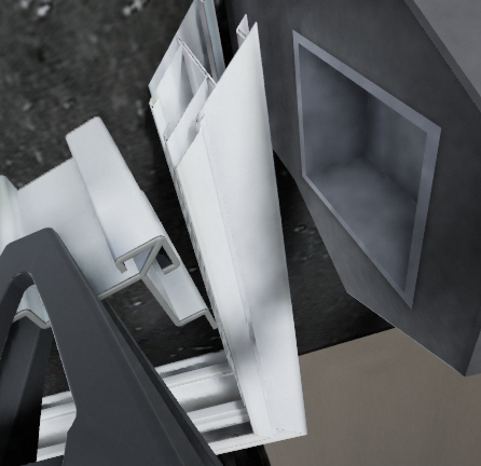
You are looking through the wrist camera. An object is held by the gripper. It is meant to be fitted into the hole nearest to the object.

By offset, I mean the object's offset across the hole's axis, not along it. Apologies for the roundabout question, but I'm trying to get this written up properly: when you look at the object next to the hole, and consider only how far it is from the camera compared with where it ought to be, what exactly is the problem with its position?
It's too close to the camera
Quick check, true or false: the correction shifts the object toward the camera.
False
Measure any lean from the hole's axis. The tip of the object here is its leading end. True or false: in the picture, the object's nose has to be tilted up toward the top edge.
False
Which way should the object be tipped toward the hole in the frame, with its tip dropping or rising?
dropping
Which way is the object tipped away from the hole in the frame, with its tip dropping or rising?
rising
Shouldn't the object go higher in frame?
No
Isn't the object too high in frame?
Yes
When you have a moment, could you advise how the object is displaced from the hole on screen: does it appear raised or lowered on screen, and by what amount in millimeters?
Raised, 1.3 mm
